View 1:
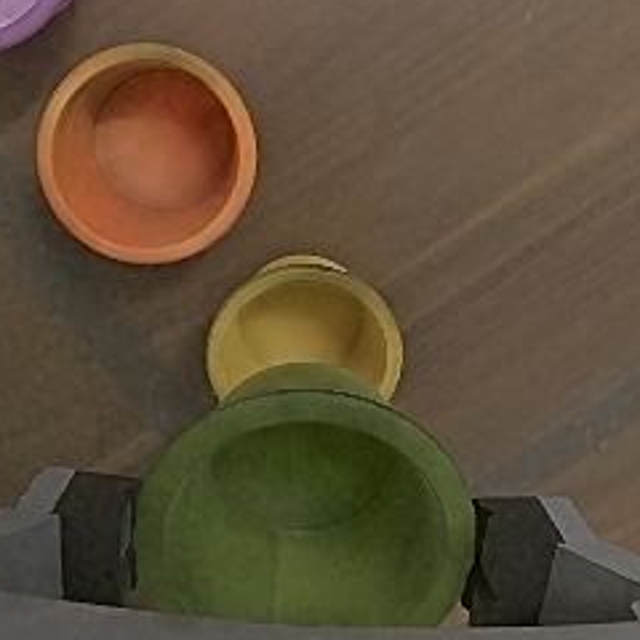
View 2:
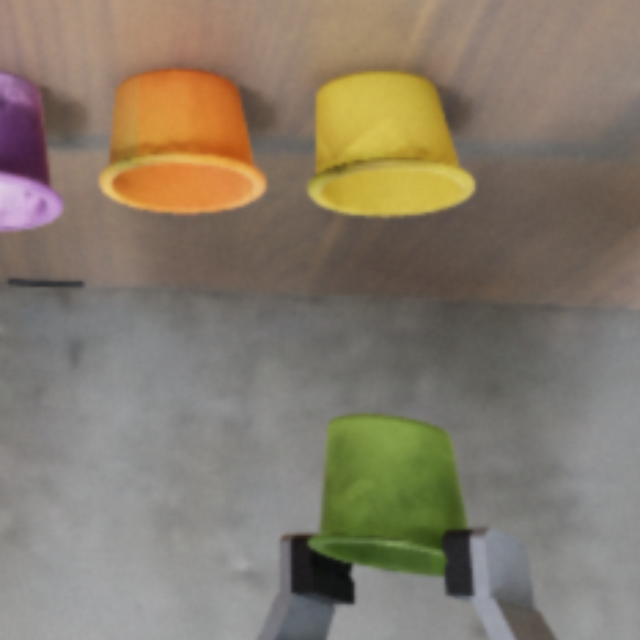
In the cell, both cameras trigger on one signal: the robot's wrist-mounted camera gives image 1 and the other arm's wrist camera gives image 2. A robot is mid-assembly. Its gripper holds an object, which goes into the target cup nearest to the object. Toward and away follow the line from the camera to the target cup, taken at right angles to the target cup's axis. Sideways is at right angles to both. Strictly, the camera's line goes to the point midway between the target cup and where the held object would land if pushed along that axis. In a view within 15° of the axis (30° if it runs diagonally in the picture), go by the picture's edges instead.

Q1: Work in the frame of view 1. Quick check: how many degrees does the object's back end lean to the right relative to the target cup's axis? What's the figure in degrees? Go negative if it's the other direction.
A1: -1
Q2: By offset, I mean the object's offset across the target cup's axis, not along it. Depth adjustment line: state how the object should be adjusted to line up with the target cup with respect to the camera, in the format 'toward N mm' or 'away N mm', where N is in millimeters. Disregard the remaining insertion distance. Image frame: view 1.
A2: away 14.8 mm
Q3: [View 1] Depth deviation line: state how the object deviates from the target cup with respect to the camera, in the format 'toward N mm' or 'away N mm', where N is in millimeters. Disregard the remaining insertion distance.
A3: toward 14.8 mm
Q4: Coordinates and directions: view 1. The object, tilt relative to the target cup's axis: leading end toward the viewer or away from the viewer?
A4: away
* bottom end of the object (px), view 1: x=304, y=452
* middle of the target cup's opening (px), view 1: x=304, y=361
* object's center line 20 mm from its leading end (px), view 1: x=304, y=500
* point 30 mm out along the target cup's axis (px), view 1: x=306, y=406
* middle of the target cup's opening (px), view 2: x=389, y=192
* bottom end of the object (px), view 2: x=388, y=428
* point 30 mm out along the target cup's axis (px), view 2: x=402, y=277
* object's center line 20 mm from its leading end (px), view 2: x=392, y=496
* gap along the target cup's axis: 80.5 mm
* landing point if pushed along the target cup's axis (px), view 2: x=355, y=184
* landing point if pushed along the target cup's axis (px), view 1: x=299, y=311
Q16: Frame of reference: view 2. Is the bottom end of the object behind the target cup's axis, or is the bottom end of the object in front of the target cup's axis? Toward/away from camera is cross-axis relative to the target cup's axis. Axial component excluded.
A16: in front
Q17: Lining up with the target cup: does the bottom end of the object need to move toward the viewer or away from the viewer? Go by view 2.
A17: away
